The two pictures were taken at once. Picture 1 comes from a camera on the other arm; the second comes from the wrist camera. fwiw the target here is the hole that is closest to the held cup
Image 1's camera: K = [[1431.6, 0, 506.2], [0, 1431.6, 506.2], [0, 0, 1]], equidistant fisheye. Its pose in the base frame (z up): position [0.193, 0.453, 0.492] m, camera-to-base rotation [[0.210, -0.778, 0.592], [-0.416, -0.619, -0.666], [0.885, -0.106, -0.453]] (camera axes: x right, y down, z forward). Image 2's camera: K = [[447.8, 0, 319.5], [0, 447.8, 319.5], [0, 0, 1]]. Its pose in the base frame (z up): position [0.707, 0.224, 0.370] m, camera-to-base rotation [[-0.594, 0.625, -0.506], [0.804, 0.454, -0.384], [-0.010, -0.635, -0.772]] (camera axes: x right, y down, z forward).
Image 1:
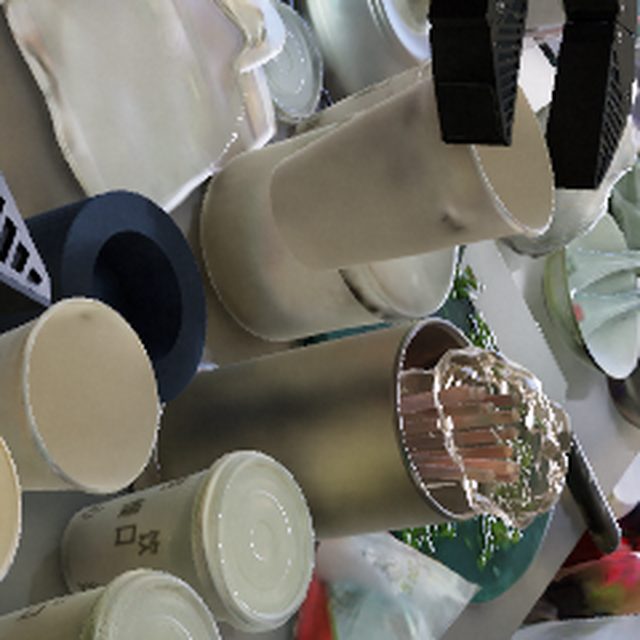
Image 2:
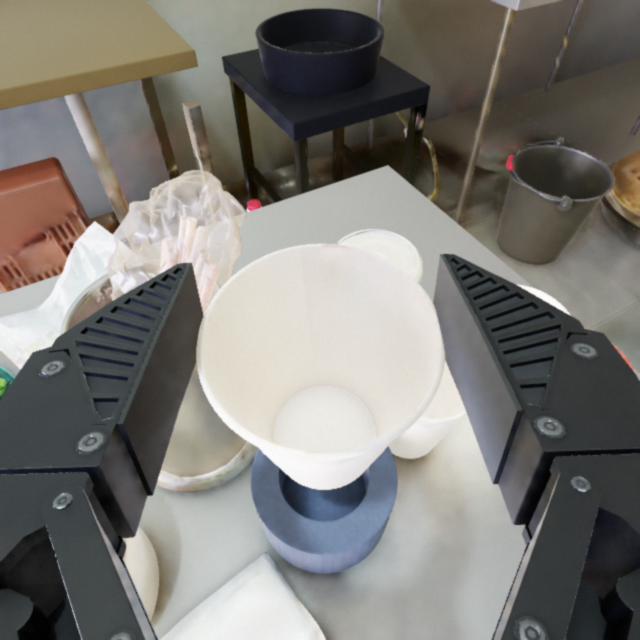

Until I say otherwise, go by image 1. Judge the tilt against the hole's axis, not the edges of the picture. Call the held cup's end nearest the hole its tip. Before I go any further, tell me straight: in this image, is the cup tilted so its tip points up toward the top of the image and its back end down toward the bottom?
No

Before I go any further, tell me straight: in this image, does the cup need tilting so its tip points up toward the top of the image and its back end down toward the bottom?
Yes

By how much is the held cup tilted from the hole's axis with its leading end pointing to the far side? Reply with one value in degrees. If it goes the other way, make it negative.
-3

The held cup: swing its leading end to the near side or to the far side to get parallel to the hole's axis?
Far side

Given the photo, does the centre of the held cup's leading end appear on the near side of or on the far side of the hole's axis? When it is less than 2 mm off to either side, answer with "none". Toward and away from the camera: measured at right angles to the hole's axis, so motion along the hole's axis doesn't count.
Far side

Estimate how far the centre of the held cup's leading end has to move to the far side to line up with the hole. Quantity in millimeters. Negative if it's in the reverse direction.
-5.4
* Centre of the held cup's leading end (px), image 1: (305, 215)
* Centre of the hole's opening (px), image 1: (138, 296)
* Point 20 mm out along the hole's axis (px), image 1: (171, 288)
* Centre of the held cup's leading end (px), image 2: (324, 436)
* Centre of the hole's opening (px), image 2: (324, 473)
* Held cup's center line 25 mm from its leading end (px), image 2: (323, 418)
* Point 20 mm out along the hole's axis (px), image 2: (323, 462)
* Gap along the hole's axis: 97.0 mm
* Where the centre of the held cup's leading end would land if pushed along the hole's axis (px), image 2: (324, 498)
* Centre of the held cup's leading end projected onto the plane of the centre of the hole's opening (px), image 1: (137, 260)
